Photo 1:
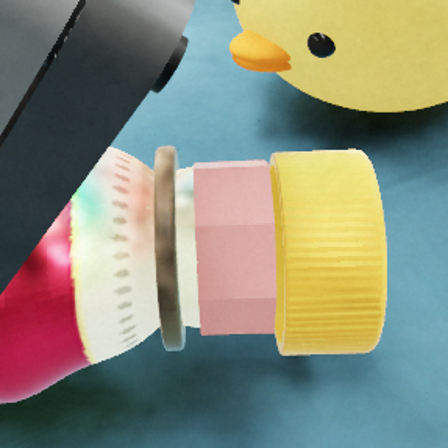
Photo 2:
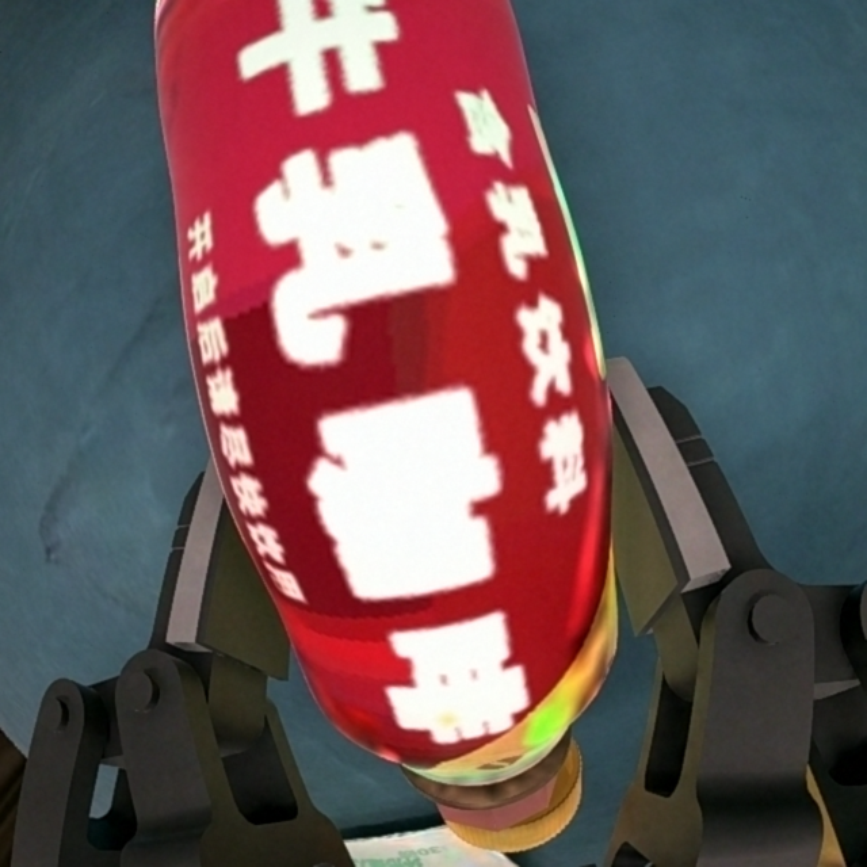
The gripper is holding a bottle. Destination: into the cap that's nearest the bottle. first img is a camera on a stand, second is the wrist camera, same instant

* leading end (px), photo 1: [269, 244]
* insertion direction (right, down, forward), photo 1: [1.00, -0.04, -0.07]
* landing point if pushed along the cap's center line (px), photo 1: [277, 243]
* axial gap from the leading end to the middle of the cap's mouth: 0.1 cm
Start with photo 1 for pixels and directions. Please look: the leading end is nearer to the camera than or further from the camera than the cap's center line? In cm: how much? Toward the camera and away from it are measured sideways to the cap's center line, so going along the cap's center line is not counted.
0.4 cm nearer
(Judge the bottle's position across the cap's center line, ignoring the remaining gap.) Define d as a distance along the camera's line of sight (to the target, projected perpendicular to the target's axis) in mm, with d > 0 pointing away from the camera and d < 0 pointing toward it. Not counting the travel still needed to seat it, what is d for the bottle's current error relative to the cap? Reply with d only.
-4
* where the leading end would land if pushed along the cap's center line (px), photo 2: [493, 779]
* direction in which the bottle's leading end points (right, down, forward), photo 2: [0.20, 0.96, 0.21]
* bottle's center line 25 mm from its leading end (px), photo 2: [477, 713]
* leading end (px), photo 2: [493, 776]
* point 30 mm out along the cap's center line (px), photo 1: [112, 259]
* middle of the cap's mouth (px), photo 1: [275, 253]
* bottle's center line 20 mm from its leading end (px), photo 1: [157, 248]
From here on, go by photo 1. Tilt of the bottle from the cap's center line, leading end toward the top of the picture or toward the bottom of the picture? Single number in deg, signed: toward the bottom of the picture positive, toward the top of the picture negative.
0
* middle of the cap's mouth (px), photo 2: [503, 765]
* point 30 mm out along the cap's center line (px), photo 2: [486, 687]
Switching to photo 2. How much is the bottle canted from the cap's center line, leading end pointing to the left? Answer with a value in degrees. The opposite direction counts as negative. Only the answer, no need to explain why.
0
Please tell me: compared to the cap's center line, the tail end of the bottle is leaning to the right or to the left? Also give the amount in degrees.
0 degrees
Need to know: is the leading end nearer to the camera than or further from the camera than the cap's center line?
nearer
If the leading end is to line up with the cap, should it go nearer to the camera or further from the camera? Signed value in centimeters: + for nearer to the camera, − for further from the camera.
-0.3
